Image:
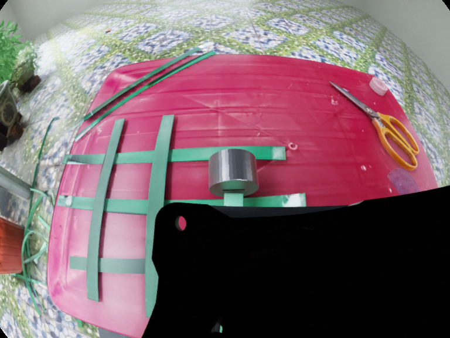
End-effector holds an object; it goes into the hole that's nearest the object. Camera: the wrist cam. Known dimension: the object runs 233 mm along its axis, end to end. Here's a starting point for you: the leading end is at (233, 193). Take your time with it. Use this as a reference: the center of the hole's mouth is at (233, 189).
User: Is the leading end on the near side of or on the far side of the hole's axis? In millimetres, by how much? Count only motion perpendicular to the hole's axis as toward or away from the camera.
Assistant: Unclear from this view: probably between 4.0 mm to the near side and 6.0 mm to the far side. I'd look again from closer, or from another side.
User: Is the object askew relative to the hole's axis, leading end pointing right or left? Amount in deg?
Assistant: 4 deg right
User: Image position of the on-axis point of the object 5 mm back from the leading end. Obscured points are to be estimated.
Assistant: (233, 199)
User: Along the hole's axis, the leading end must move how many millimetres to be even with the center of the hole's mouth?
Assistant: 1.5 mm
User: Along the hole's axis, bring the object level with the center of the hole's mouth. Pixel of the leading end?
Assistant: (233, 191)
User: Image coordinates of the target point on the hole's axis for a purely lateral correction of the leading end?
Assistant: (233, 191)
